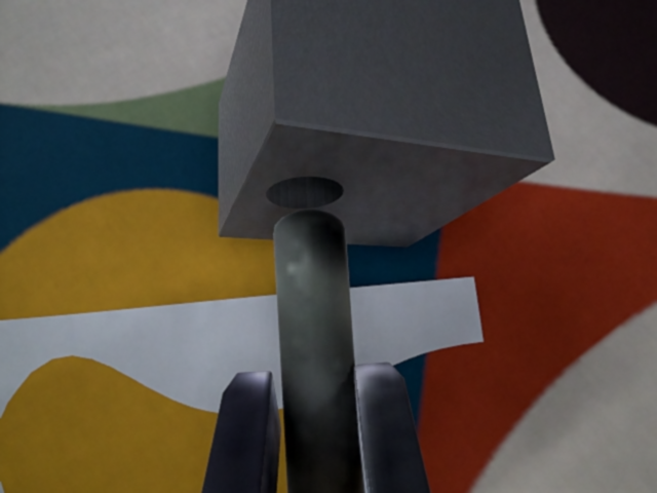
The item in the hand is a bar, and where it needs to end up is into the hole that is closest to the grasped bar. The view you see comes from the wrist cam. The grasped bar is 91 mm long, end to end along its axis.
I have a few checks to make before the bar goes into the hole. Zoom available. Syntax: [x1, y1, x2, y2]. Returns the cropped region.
[120, 83, 530, 493]
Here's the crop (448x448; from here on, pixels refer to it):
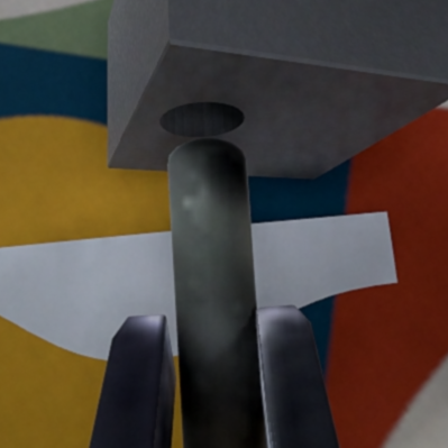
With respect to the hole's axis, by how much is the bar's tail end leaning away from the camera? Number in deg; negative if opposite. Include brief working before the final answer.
If it were straight, the bar would be seen about 69° from end-on
It's seen about 79° from end-on
Its tail end leans 79 - 69 = 10° away from the camera, so its leading end points toward the camera
Answer: 10
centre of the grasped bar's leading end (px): [205, 138]
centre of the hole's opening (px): [202, 121]
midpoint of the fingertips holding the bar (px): [218, 345]
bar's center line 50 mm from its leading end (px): [221, 402]
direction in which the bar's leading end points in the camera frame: [-0.07, -0.99, 0.11]
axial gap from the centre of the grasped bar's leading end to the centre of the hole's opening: 3.1 mm
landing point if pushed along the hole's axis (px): [204, 124]
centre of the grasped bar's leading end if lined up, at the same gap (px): [203, 135]
